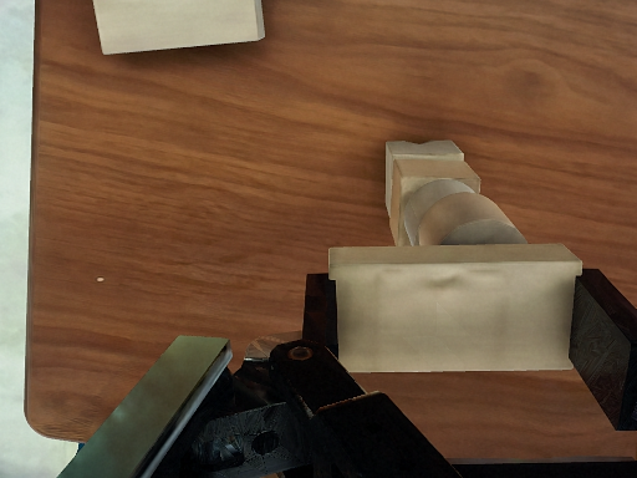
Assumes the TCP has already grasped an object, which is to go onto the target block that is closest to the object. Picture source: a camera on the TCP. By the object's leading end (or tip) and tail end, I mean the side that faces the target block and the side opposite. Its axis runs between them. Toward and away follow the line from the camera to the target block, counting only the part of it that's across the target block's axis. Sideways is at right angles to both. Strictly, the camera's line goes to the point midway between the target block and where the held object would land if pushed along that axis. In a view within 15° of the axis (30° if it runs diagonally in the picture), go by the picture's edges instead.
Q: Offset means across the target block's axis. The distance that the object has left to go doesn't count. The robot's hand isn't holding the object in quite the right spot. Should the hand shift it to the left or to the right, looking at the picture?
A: It should shift it to the right.
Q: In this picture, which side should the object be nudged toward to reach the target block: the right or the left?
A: It should be nudged toward the right.
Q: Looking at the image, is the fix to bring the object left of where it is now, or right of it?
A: The fix is to bring it right.
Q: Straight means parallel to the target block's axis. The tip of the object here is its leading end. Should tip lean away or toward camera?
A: toward
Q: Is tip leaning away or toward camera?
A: away
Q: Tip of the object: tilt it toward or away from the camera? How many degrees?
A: Toward, 3°
